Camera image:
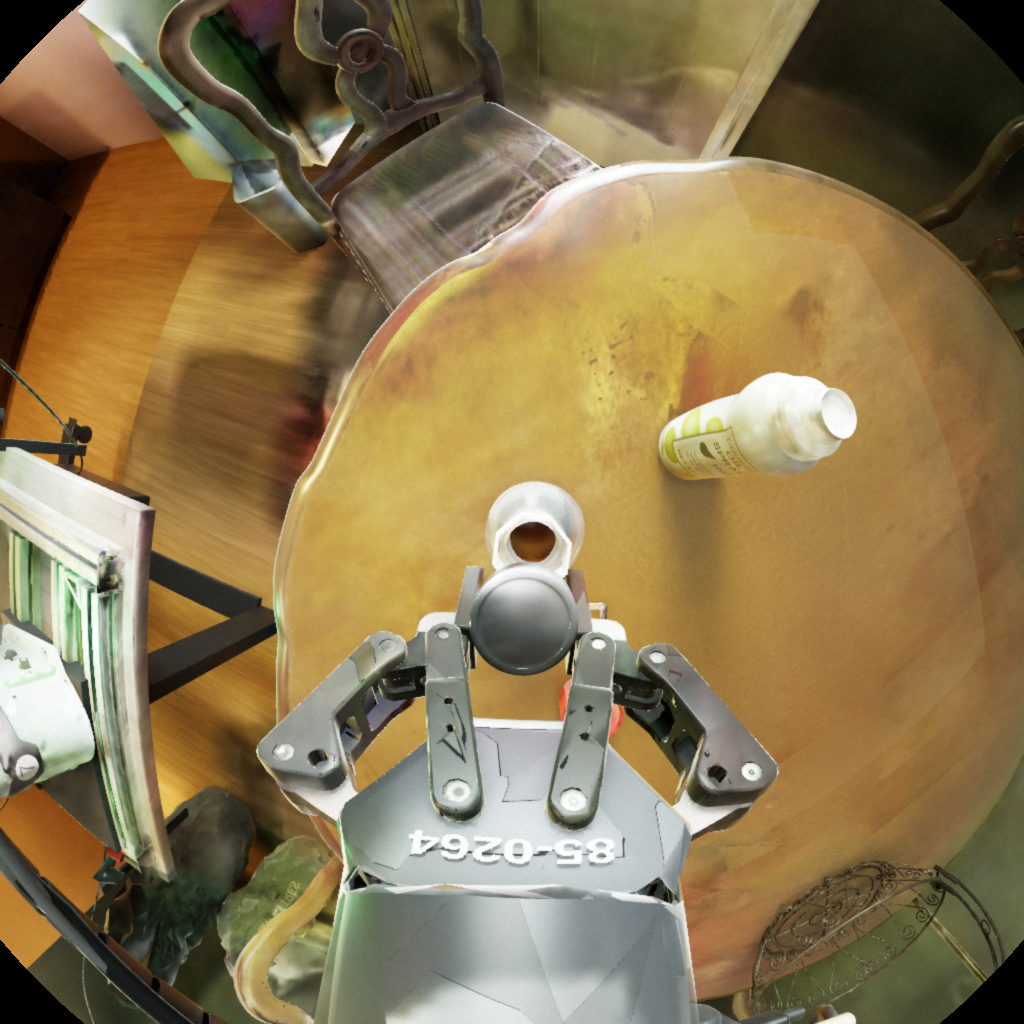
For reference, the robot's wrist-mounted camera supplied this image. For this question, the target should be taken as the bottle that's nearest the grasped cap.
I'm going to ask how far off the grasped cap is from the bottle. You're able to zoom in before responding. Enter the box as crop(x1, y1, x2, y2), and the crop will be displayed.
crop(410, 440, 720, 750)
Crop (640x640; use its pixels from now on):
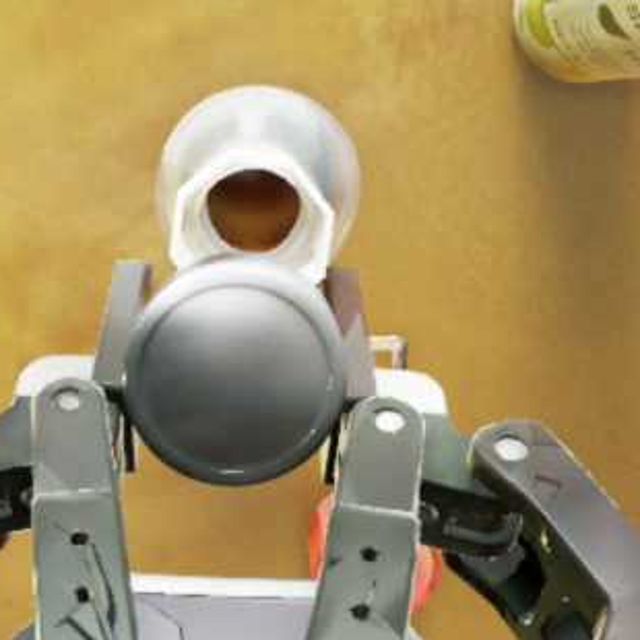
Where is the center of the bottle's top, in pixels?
(251, 235)
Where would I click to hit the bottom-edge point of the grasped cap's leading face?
(236, 448)
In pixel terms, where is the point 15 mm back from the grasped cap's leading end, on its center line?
(234, 376)
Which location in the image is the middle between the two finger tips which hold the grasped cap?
(237, 302)
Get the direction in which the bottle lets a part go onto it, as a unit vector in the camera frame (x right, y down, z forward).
[0.04, -0.05, 1.00]
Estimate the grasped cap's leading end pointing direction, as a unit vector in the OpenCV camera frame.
[0.05, -0.05, 1.00]
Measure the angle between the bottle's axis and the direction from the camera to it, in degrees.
8 degrees
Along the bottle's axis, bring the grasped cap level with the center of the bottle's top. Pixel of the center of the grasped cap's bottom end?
(237, 337)
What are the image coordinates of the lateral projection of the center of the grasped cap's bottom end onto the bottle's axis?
(251, 243)
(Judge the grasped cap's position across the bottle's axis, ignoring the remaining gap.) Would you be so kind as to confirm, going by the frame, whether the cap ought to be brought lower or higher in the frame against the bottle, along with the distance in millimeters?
Higher, 18.8 mm
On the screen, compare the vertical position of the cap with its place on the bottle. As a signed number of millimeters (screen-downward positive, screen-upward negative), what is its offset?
+18.8 mm
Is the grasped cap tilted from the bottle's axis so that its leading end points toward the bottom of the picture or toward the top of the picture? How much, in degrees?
0 degrees
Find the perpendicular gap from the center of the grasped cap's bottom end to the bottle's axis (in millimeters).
18.9 mm
